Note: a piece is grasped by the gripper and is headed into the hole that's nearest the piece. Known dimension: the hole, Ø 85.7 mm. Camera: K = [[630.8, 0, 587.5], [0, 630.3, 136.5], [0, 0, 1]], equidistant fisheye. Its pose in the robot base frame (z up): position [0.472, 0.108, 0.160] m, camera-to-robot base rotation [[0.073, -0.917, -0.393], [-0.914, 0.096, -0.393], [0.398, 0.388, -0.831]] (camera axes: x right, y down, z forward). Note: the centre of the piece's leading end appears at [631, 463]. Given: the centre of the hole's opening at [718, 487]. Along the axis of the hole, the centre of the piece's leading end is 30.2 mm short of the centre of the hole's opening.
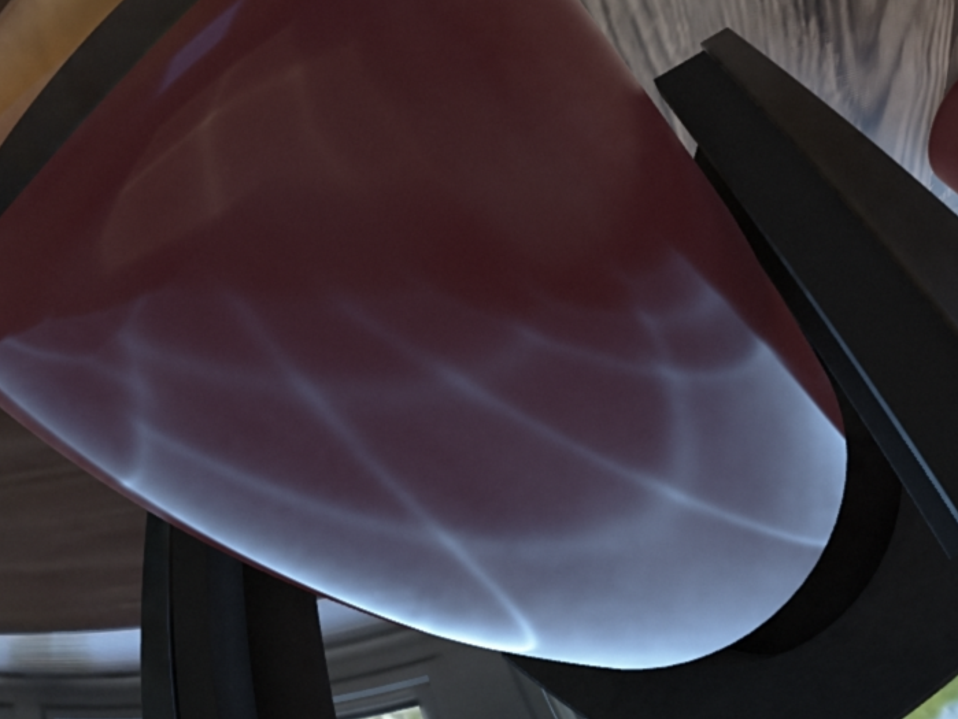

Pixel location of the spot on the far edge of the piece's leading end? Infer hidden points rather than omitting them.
[480, 402]
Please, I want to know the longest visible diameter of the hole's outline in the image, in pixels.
358 px
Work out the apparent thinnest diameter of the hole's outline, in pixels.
313 px
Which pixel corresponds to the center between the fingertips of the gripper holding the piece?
[432, 206]
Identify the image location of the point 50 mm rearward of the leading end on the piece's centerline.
[499, 369]
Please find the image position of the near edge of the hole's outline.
[894, 528]
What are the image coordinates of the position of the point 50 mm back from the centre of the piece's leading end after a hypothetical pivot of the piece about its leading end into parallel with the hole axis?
[435, 388]
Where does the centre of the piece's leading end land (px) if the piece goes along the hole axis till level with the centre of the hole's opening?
[705, 485]
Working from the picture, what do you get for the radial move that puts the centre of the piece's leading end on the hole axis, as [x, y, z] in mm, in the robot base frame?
[1.7, -1.6, 2.8]
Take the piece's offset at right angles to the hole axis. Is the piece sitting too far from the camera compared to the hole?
Yes
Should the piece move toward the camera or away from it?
toward
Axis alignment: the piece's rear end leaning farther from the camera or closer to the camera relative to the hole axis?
Closer
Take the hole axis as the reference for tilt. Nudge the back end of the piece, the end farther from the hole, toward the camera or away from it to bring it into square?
Away from it
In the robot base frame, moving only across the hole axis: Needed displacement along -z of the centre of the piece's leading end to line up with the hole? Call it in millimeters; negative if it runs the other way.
-3
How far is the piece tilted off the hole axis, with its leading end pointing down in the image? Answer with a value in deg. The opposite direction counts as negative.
7
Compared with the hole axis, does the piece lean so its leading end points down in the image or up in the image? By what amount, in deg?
Down, 7°
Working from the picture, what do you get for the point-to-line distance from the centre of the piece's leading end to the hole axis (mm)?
4 mm
